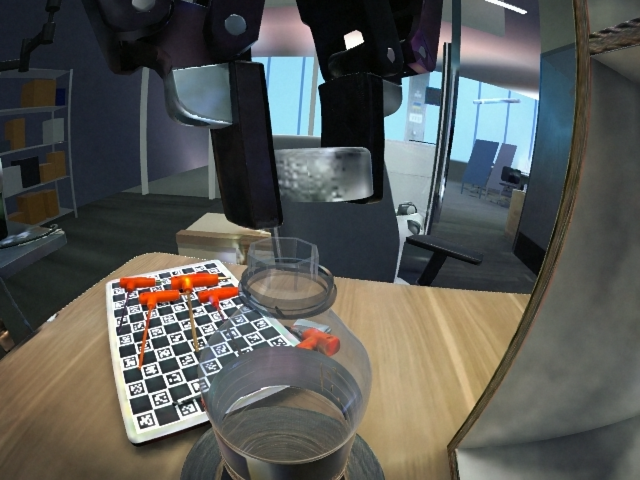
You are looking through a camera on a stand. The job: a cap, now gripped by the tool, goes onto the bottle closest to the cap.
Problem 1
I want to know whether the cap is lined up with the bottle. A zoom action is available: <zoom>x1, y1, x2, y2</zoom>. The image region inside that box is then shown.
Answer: <zoom>230, 120, 470, 360</zoom>
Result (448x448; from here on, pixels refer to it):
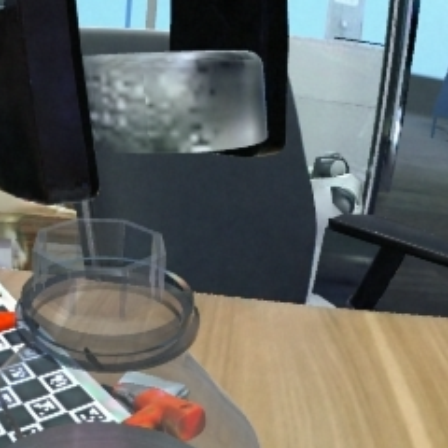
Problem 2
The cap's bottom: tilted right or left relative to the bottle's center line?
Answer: right
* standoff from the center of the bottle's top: 18.1 mm
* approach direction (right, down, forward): [-0.08, 0.93, 0.36]
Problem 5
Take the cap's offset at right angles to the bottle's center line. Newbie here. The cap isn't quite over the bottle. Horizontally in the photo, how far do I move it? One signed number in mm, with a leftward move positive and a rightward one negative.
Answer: +9.3 mm
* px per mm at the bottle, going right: 6.5
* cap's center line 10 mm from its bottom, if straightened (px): (175, 62)
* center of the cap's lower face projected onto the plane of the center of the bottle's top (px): (160, 257)
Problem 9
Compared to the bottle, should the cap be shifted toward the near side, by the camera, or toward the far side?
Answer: Toward the far side, 4.3 mm.
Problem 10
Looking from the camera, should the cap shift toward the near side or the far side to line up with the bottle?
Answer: Far side
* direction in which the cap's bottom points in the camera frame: [0.03, 0.95, 0.31]
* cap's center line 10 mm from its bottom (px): (167, 62)
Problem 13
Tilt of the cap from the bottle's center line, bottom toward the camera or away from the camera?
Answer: toward
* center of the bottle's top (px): (98, 241)
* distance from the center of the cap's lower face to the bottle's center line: 10.3 mm
